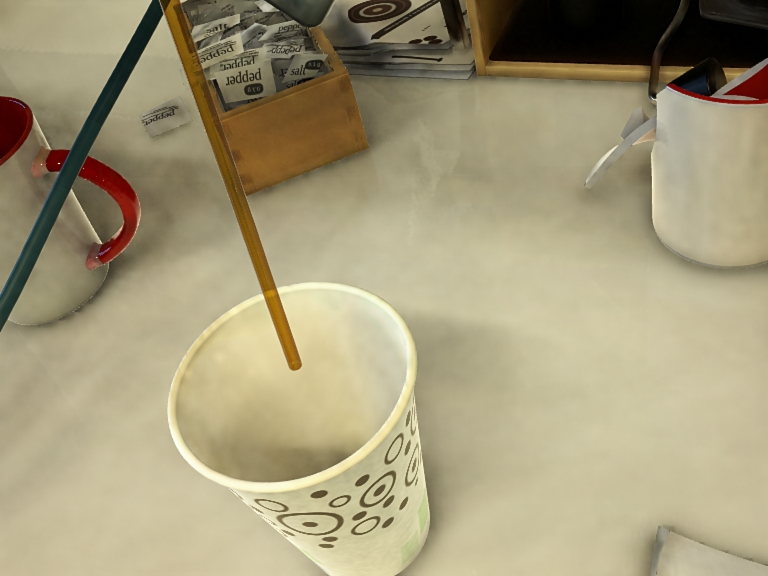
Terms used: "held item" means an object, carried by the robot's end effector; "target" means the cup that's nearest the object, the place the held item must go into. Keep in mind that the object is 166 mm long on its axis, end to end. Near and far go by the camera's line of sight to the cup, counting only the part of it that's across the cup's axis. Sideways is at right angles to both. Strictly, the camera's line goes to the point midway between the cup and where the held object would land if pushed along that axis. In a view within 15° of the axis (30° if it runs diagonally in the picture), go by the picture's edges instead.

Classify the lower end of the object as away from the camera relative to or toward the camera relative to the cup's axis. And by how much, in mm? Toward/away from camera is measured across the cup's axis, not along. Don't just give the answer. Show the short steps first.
Leading end at (295, 366), cup at (289, 374)
Gap along the axis ≈ 5.7 mm
Pushed straight in, it lands at (300, 376)
Its miss has a component of 7.0 px toward the camera
Scale that way ≈ 2.19 px/mm
Offset = 7.0 / 2.19 = 3.2 mm
Final answer: 3.2 mm toward
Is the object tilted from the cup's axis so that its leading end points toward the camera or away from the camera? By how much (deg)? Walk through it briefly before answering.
Leading end at (295, 366)
50 mm back along its center line: (256, 253)
If it were straight, that would be at (247, 267)
The difference has a component of 9.7 px away from the camera
At about 2.2 px/mm, that's 9.7 / 2.2 = 4.4 mm
Its rear end leans asin(4.4 / 50) = 5° that way, so its leading end points toward the camera
Final answer: 5° toward
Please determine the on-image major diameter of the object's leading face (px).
14
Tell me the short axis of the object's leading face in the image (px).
10
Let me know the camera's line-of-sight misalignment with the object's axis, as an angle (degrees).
46
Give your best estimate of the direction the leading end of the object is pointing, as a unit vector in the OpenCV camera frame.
[0.17, 0.75, 0.64]
